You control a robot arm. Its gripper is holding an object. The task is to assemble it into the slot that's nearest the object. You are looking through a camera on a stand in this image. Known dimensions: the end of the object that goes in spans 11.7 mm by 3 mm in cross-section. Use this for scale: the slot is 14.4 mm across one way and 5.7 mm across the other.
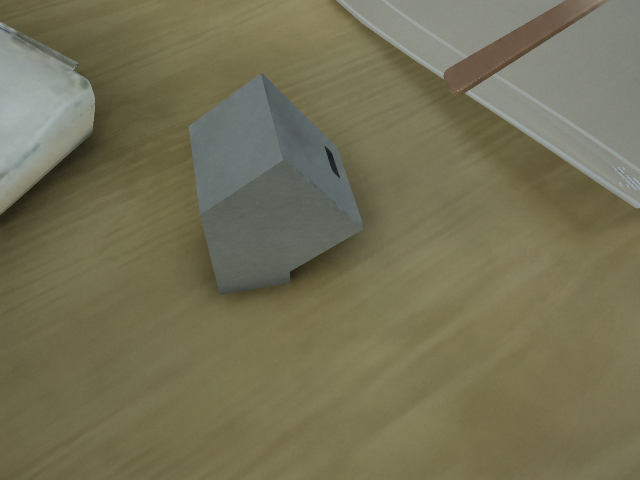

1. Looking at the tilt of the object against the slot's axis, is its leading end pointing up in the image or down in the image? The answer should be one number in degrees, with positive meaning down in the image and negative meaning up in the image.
-1
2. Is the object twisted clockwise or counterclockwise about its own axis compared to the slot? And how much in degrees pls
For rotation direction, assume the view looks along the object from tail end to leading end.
4 deg counterclockwise
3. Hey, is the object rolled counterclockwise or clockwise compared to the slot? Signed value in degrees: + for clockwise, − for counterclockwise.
-4
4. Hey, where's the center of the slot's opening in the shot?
(332, 161)
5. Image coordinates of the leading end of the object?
(447, 85)
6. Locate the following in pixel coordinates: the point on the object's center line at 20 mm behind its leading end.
(501, 53)
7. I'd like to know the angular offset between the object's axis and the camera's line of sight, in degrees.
88
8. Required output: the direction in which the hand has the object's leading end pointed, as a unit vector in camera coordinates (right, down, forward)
[-0.83, 0.46, 0.33]
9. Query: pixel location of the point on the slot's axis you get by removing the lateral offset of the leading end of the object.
(448, 87)
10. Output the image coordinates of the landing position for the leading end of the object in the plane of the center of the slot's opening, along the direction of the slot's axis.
(330, 161)
